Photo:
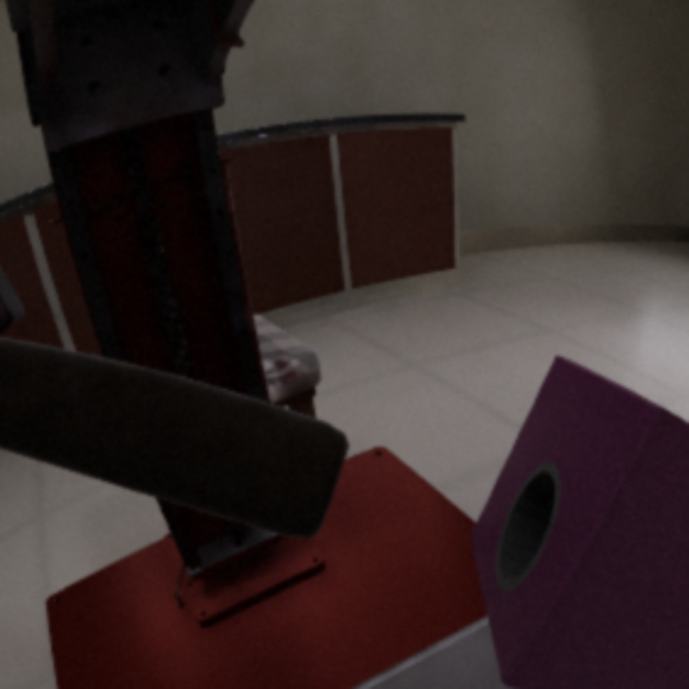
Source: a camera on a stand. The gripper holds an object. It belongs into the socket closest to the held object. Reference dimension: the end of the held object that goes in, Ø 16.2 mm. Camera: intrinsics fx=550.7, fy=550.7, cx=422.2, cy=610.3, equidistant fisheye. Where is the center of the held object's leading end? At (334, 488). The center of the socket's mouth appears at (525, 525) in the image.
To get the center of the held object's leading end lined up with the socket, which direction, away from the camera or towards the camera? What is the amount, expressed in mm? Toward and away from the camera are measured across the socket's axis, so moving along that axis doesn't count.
away, 4 mm

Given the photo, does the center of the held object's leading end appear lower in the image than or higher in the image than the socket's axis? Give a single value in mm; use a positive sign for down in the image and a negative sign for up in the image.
4

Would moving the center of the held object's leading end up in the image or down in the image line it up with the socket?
up

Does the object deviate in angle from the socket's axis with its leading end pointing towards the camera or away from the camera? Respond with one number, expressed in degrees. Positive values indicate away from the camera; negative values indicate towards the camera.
1

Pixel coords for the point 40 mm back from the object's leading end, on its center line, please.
(66, 408)

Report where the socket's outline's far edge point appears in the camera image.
(508, 520)

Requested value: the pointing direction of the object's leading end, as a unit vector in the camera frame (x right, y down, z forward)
[0.93, 0.29, 0.24]

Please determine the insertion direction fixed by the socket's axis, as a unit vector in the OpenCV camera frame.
[0.93, 0.30, 0.22]

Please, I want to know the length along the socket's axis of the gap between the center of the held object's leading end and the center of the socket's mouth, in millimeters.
28 mm

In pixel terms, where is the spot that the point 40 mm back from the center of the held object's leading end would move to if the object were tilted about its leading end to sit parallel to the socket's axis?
(69, 409)

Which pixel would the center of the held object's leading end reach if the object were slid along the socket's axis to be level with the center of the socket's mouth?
(523, 554)
